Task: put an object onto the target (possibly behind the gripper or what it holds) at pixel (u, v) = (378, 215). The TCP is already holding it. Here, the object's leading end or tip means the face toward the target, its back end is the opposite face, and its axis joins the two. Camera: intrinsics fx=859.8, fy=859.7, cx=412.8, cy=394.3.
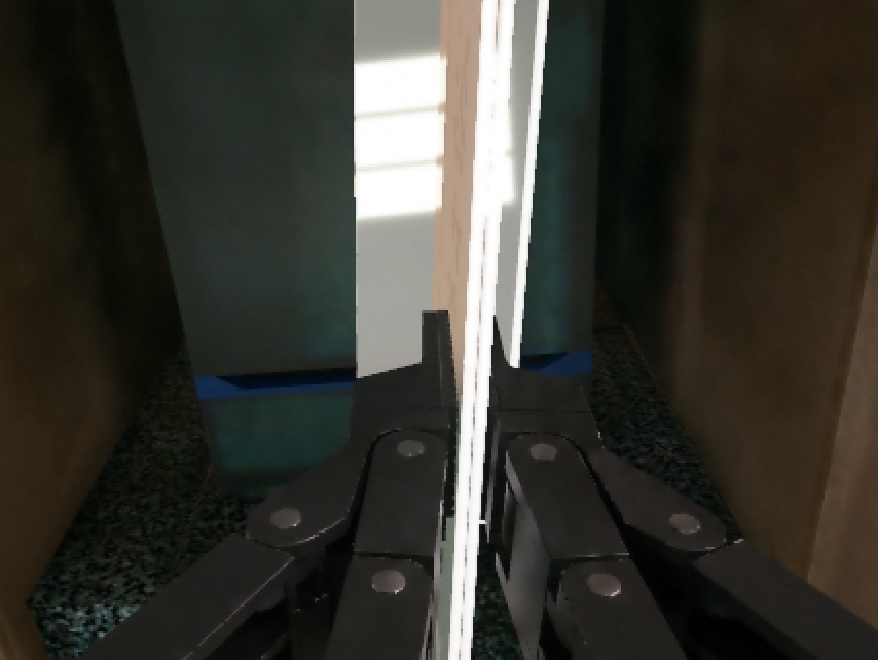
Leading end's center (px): [444, 191]
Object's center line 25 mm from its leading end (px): [446, 216]
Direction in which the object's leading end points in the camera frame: [0.01, -0.45, 0.90]
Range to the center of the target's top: 31.3 cm
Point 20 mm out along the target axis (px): [376, 233]
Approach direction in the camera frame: [0.00, -0.48, 0.88]
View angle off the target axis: 17°
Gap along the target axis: 80 mm
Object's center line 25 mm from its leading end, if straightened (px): [447, 220]
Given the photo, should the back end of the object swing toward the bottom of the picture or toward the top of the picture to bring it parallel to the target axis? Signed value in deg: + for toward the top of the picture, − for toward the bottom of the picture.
-2
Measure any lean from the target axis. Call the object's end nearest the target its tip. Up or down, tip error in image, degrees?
Down 2°
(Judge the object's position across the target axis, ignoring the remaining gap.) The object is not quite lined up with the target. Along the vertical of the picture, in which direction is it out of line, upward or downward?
Upward
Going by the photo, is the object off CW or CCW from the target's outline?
It's off 5° CW.
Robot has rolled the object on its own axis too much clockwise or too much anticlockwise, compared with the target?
clockwise
